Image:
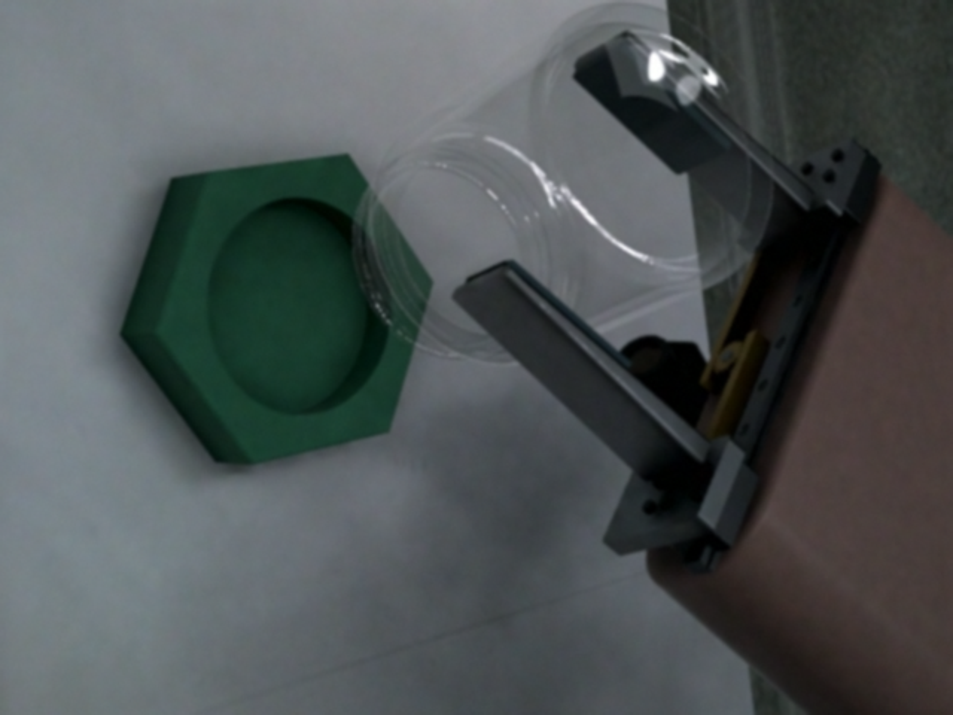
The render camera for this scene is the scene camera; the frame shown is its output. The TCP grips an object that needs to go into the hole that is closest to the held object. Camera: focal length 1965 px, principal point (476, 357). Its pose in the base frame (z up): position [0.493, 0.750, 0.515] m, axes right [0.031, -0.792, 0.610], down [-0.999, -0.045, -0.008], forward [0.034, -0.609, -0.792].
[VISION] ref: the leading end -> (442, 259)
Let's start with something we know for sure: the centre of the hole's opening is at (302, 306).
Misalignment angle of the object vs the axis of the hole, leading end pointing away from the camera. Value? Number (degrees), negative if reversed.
2

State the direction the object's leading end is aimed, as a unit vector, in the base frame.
[-0.24, -0.07, -0.97]

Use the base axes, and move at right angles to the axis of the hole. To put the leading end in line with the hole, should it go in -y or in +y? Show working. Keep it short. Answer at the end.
Move down in the image ≈ 10.9 mm, along [-0.99, -0.12, 0.00]
Move away from the camera ≈ -22.9 mm, along [0.12, -0.99, 0.00]
y: 10.9 × -0.12 + -22.9 × -0.99 = 21.4 mm
Final answer: +y

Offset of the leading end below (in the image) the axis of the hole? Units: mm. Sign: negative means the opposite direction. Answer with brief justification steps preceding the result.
Leading end at (442, 259), hole at (302, 306)
Gap along the axis ≈ 40.6 mm
Pushed straight in, it lands at (363, 265)
Its miss has a component of 36.2 px up in the image
Scale that way ≈ 3.34 px/mm
Offset = 36.2 / 3.34 = 10.8 mm
Final answer: -10.8

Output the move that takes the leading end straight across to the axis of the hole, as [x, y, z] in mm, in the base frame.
[-13.6, 21.3, 0.0]

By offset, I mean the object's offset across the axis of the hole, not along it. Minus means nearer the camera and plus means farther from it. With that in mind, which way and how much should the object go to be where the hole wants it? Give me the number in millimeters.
-22.9 mm

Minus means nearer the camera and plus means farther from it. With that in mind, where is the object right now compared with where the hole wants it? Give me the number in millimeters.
+22.9 mm
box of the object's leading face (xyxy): [350, 159, 530, 361]
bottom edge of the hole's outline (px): (309, 414)
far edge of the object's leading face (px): (527, 253)
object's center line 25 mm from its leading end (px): (490, 233)
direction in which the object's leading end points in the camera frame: [-0.54, 0.25, 0.80]
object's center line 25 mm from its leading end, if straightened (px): (496, 255)
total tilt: 15 degrees
